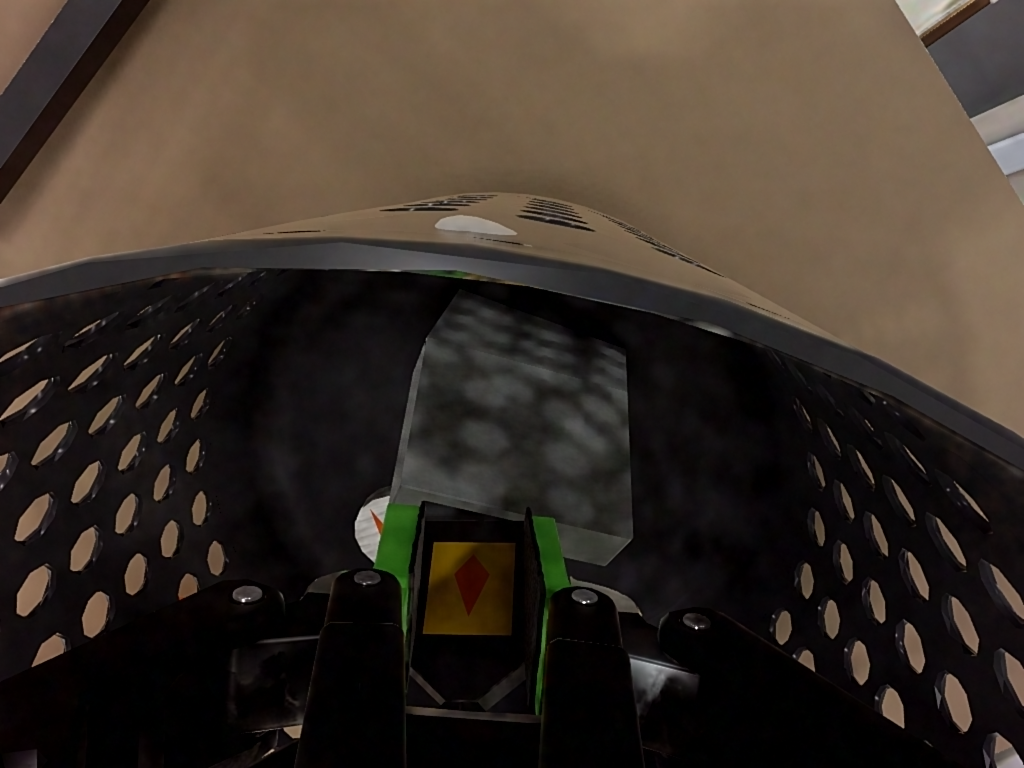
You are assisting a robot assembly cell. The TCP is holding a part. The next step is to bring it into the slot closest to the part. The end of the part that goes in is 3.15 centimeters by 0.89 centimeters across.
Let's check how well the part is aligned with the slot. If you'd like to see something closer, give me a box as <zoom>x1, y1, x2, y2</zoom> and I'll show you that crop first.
<zoom>320, 358, 730, 768</zoom>
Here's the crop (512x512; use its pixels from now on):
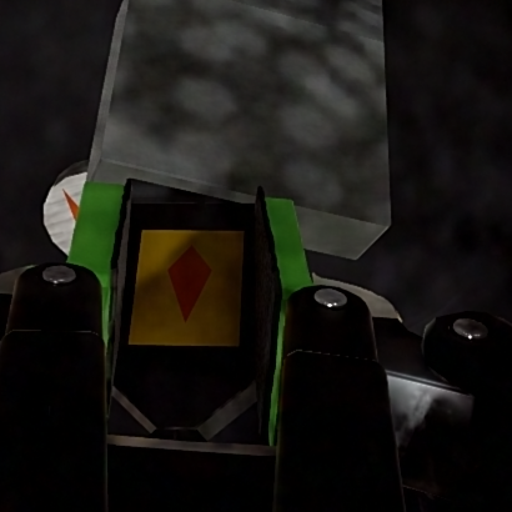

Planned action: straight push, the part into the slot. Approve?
No. Turn the part 22° clockwise, as seen from its tail end. Move the part 14 mm away from the camera. Then guide it straight in.

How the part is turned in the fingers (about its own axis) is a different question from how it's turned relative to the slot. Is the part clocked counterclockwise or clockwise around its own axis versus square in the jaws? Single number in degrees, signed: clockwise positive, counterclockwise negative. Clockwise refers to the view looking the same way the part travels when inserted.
-9

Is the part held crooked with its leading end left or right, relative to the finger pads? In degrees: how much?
0°
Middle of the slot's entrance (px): (199, 205)
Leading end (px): (197, 212)
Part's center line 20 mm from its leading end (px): (189, 311)
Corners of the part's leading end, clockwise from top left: (127, 201), (264, 202), (265, 224), (133, 222)
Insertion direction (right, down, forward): [0.06, -0.77, 0.64]
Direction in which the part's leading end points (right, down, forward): [0.04, -0.76, 0.65]
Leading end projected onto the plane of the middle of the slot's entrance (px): (201, 169)
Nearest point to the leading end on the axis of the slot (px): (195, 247)
